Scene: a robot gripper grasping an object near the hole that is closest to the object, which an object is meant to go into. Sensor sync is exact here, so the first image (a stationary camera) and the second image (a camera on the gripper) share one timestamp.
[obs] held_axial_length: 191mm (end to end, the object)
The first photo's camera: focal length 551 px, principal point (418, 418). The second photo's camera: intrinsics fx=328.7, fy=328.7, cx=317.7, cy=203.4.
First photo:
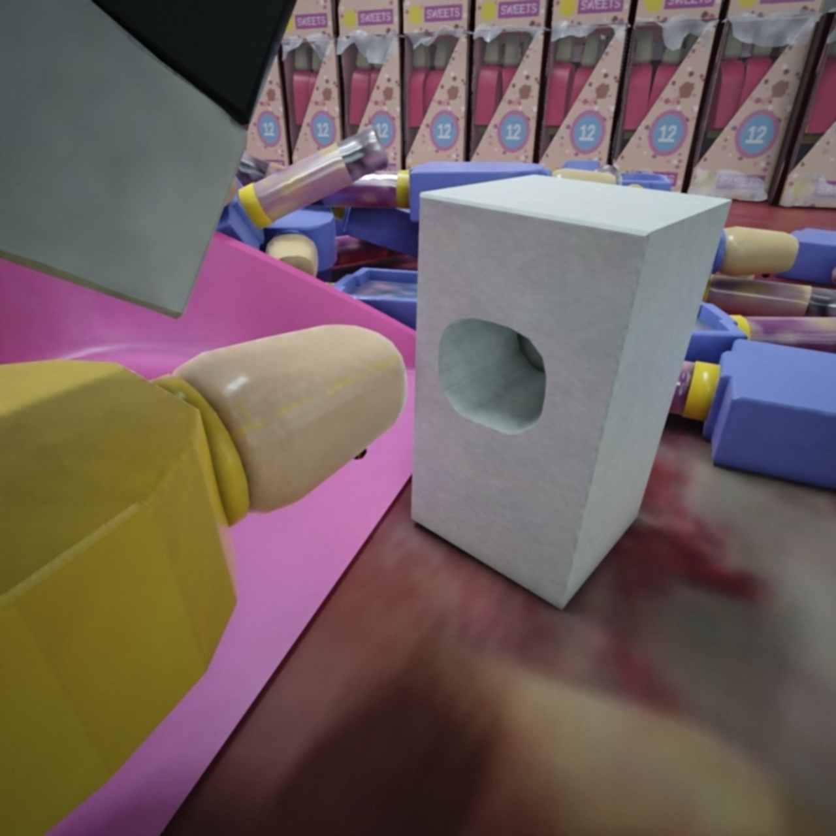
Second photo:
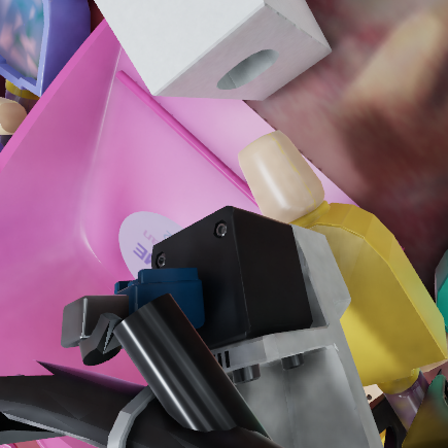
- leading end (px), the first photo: (373, 369)
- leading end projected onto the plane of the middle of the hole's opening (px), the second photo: (223, 80)
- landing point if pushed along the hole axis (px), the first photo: (459, 331)
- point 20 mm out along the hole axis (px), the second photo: (273, 113)
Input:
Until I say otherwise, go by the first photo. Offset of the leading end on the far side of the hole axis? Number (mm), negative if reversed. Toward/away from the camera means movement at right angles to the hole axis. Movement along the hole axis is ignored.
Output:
1.7
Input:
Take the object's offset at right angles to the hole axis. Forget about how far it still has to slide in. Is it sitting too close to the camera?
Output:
No
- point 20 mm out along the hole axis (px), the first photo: (429, 409)
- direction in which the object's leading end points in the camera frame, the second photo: [-0.50, -0.85, -0.14]
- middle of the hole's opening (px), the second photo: (248, 70)
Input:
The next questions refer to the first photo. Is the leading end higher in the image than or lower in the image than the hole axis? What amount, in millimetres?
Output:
11.7 mm higher
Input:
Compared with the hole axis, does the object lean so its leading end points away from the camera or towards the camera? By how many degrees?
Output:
0.8 degrees towards
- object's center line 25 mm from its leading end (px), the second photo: (288, 192)
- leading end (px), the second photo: (257, 140)
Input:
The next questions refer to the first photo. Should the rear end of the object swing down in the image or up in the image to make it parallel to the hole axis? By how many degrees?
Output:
1.2 degrees up
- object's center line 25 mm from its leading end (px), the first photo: (262, 421)
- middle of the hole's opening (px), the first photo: (488, 376)
